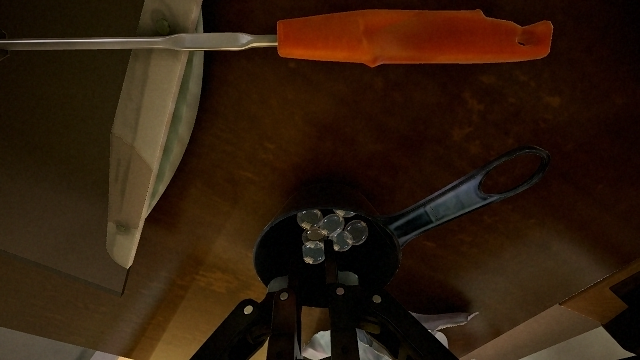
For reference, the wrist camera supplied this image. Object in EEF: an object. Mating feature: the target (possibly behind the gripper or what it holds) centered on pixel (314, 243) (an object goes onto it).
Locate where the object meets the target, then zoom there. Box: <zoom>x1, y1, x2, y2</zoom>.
<zoom>260, 200, 360, 300</zoom>
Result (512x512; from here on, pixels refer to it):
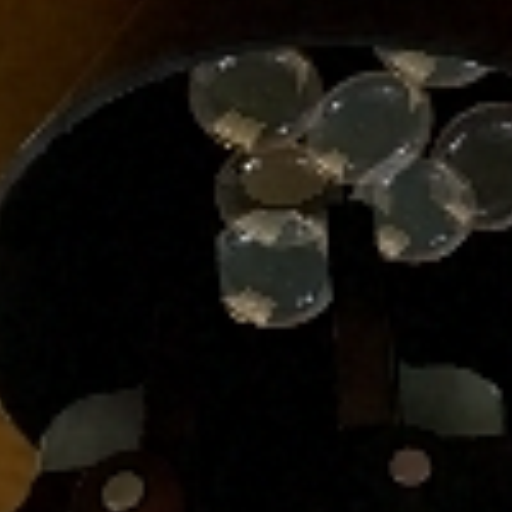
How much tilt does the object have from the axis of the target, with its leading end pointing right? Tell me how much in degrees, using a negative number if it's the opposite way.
-3
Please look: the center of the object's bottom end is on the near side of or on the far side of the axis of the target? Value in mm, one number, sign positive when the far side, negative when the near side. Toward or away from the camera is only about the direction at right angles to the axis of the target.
0.4
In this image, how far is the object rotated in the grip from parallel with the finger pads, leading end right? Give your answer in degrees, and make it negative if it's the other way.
0
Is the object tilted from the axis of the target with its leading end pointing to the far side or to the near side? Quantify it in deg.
far side, 4°
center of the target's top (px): [276, 221]
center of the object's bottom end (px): [275, 251]
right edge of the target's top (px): [315, 223]
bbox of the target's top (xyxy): [237, 192, 315, 249]
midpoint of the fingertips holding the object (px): [275, 260]
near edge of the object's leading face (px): [279, 202]
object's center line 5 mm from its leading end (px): [276, 276]
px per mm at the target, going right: 6.8
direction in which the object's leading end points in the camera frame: [-0.03, -0.45, 0.89]
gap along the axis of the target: 5.4 mm
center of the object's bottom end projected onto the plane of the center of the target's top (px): [277, 223]
